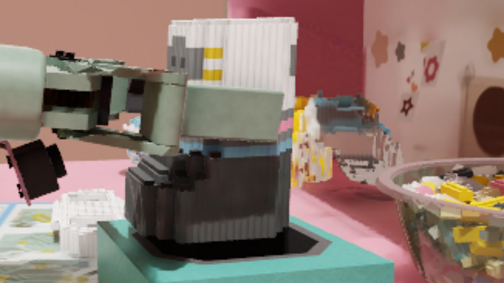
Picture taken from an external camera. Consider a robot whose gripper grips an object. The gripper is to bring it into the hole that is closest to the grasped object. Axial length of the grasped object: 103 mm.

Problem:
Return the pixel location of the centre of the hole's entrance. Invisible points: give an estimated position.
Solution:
(227, 238)

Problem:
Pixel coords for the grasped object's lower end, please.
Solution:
(203, 220)

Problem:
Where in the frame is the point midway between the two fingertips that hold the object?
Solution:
(253, 107)

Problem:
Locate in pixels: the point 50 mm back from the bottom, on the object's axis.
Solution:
(206, 127)

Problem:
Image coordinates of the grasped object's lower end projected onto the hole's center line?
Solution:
(227, 224)

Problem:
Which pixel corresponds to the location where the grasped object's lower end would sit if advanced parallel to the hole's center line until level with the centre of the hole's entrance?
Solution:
(203, 234)

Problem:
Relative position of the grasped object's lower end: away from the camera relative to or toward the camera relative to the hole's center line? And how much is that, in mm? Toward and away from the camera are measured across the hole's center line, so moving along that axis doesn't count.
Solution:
Can't tell exactly from this view: somewhere between 1 mm away and 14 mm away. A closer look or another angle would help.

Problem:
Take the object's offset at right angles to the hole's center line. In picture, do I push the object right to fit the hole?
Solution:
Yes

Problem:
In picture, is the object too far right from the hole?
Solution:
No

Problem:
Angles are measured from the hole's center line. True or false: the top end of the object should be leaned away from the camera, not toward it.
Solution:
True

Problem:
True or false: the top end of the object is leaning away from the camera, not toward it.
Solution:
False

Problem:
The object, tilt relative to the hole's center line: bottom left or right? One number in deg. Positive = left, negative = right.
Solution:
+2
